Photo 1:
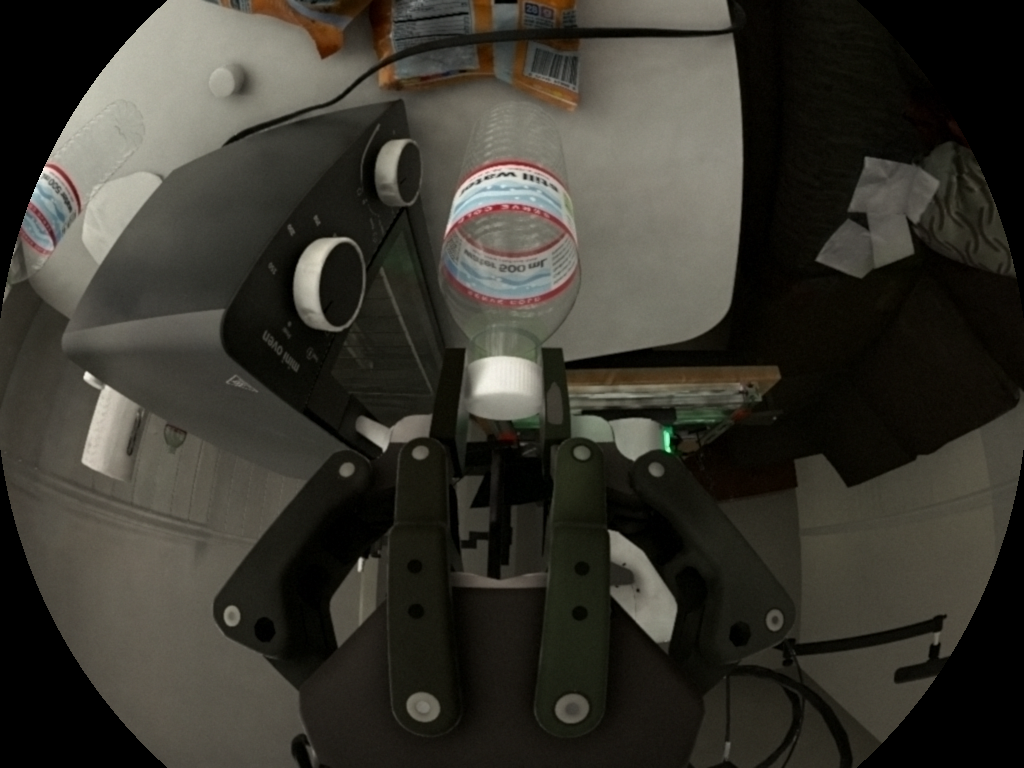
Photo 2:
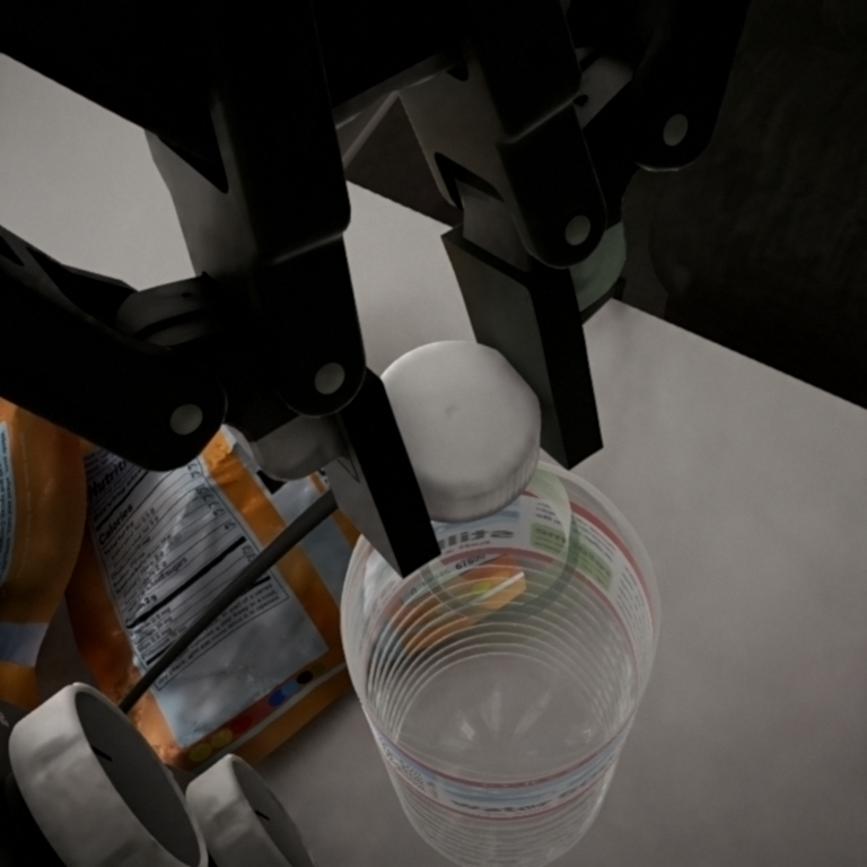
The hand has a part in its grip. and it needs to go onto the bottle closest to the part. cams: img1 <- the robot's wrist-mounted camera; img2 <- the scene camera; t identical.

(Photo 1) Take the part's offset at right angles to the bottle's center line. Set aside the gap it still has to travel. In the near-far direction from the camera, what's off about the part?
It's too near the camera.
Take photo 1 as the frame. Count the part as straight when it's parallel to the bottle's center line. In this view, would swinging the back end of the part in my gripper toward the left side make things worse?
No
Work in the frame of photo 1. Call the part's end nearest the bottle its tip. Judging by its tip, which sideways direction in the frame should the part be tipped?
Right
